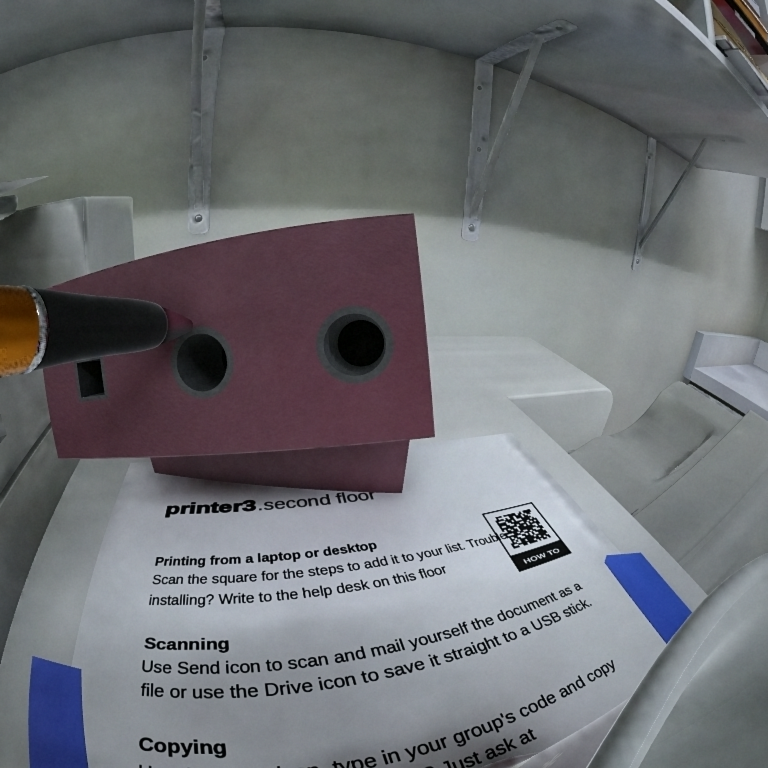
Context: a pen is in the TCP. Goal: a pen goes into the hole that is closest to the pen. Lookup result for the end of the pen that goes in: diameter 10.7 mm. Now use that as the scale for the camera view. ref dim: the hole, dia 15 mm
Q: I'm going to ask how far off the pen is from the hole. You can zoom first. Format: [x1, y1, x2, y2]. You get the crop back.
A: [70, 200, 270, 400]
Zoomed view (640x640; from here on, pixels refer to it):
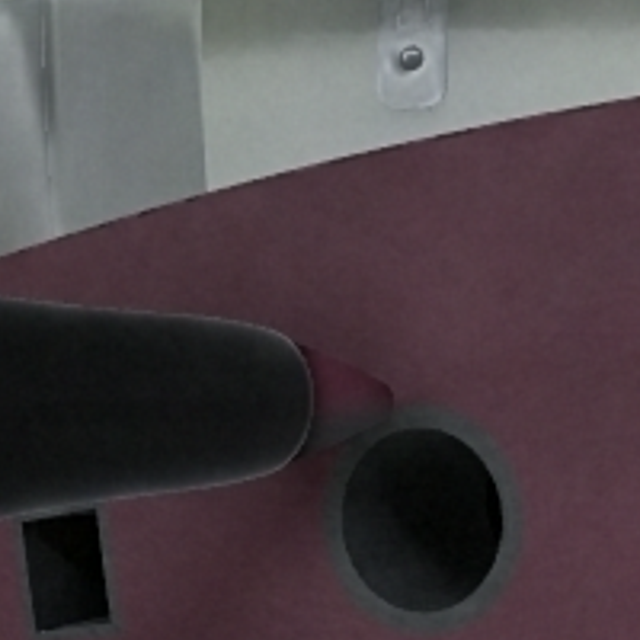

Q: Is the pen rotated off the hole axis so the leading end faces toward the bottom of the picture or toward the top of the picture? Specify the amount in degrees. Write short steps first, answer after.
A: Leading end at (376, 401)
30 mm back along its center line: (155, 403)
If it were straight, that would be at (153, 392)
The difference has a component of 11.9 px toward the bottom of the picture
At about 16.81 px/mm, that's 11.9 / 16.81 = 0.7 mm
Its rear end leans asin(0.7 / 30) = 1° that way, so its leading end points toward the top of the picture
Final answer: Up, 1°

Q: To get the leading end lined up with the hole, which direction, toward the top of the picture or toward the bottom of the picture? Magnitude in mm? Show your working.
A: Leading end at (376, 401), hole at (419, 520)
Gap along the axis ≈ 0.6 mm
Pushed straight in, it lands at (379, 401)
Its miss has a component of 120.6 px toward the top of the picture
Scale that way ≈ 12.34 px/mm
Offset = 120.6 / 12.34 = 9.8 mm
Final answer: Down, 9.8 mm

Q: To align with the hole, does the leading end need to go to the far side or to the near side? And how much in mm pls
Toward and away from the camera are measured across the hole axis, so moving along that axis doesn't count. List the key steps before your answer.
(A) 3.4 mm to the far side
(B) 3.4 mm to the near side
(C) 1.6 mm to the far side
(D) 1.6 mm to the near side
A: Leading end at (376, 401), hole at (419, 520)
Gap along the axis ≈ 0.6 mm
Pushed straight in, it lands at (379, 401)
Its miss has a component of 36.4 px to the far side
Scale that way ≈ 10.58 px/mm
Offset = 36.4 / 10.58 = 3.4 mm
Final answer: B
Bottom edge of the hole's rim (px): (424, 612)
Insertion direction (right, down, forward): [-0.01, -0.12, 0.99]
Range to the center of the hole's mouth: 10.4 cm
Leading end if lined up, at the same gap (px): (415, 521)
